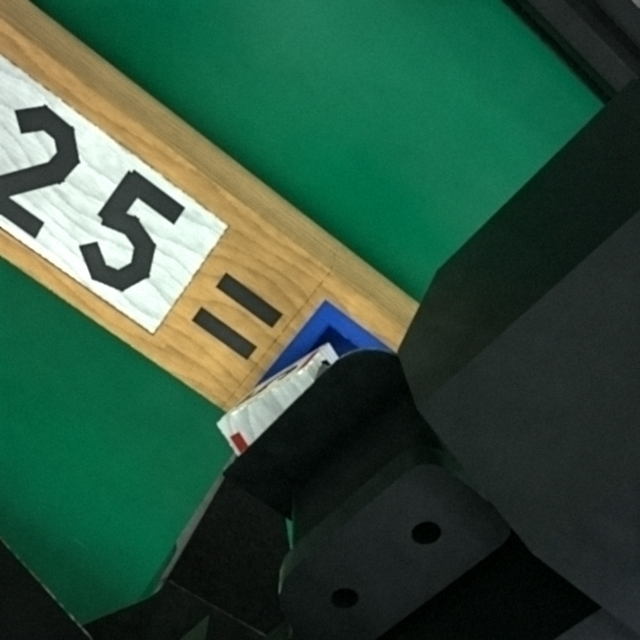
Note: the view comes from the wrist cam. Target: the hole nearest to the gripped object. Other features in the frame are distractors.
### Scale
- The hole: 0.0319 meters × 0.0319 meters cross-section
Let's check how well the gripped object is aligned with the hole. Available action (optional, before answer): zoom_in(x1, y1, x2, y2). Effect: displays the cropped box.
zoom_in(140, 250, 460, 570)
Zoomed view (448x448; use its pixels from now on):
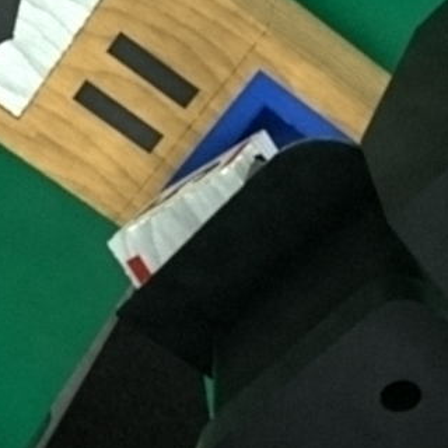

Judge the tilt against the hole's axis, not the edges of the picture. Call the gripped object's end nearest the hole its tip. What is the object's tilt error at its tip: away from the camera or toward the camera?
The tip is off by 7.3° away from the camera.

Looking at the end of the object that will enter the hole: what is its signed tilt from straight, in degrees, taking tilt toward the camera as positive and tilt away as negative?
-7.3°

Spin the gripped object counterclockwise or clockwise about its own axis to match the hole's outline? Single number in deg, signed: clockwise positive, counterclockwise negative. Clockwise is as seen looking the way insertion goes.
-17.6

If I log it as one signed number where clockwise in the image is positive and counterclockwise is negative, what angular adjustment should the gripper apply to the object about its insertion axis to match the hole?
-17.6°

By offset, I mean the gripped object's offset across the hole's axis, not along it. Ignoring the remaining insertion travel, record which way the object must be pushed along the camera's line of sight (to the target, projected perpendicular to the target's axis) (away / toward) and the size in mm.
Toward, 3.4 mm

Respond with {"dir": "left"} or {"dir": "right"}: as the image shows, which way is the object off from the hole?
{"dir": "left"}

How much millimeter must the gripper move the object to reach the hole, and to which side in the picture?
6.3 mm to the right

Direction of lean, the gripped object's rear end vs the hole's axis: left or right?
left

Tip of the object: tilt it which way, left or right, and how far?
8.6° to the left
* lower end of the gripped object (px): [246, 217]
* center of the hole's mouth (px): [277, 197]
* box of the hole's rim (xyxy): [180, 104, 377, 282]
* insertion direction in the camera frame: [0.08, -0.33, 0.94]
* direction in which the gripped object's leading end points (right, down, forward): [0.21, -0.18, 0.96]
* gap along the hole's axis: 5.7 mm
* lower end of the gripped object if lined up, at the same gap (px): [276, 208]
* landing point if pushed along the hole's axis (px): [248, 206]
